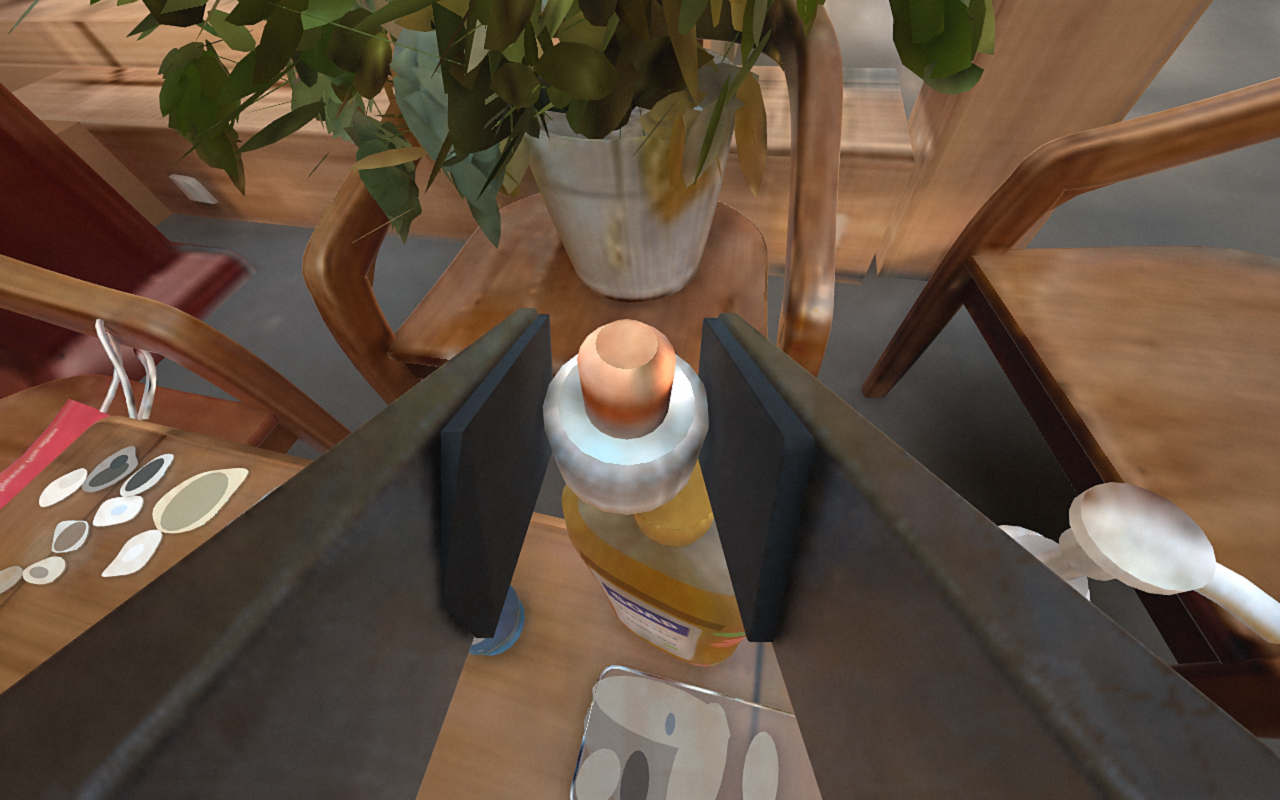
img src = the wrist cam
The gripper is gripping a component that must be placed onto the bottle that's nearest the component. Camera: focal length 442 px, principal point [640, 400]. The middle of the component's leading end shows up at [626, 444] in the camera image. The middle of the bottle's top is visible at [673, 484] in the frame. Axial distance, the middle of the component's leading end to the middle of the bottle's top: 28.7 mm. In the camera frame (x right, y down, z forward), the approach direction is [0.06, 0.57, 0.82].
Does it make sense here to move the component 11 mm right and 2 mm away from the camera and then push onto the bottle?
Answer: Not yet. Tilt the component's upper end 5° left and 5° away from the camera, pivoting on its bottom. Then make that move, and push it straight on.
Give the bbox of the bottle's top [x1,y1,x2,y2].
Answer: [628, 444, 719, 529]
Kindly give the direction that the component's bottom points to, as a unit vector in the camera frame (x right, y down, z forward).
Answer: [-0.03, 0.50, 0.86]
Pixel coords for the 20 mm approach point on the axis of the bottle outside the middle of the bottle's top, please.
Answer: [673, 449]
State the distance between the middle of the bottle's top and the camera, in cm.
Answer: 12.4 cm
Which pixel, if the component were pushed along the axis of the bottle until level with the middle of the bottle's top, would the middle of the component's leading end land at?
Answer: [636, 495]
